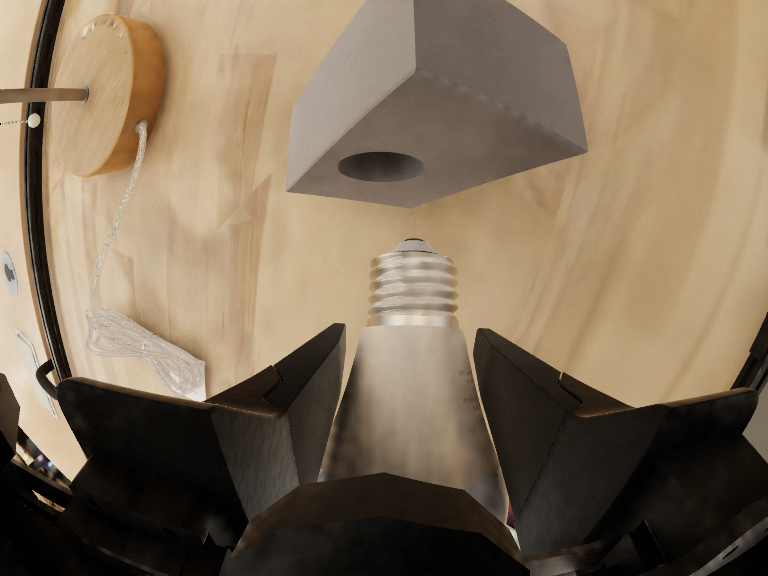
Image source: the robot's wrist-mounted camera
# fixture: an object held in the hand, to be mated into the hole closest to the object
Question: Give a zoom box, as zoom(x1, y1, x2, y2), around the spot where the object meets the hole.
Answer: zoom(180, 40, 630, 490)
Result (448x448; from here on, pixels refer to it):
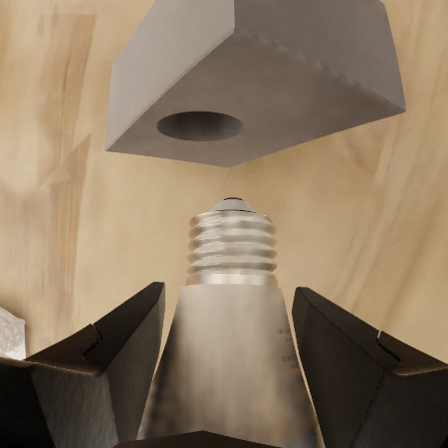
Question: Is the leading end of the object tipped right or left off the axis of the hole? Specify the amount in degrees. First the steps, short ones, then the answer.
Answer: Leading end at (233, 200)
50 mm back along its center line: (229, 366)
If it were straight, that would be at (230, 360)
The difference has a component of 2.4 px left
At about 3.32 px/mm, that's 2.4 / 3.32 = 0.7 mm
Its back end leans asin(0.7 / 50) = 1° that way, so its leading end points right
=> right, 1°
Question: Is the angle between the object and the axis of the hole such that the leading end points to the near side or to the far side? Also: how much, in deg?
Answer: far side, 11°
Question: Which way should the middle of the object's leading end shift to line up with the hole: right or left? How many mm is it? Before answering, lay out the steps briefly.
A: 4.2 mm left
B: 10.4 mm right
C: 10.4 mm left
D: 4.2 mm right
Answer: Leading end at (233, 200), hole at (200, 127)
Gap along the axis ≈ 23.7 mm
Pushed straight in, it lands at (232, 127)
Its miss has a component of 32.6 px right
Scale that way ≈ 3.13 px/mm
Offset = 32.6 / 3.13 = 10.4 mm
=> C
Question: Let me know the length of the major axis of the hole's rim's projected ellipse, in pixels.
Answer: 88 px
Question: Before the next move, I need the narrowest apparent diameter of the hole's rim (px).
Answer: 30 px
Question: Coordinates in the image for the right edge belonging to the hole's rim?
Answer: (244, 128)
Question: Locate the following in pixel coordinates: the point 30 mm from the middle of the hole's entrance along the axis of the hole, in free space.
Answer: (199, 220)
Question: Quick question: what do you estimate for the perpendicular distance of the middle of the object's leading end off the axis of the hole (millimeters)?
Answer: 10.4 mm
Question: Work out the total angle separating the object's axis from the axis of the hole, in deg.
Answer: 11°
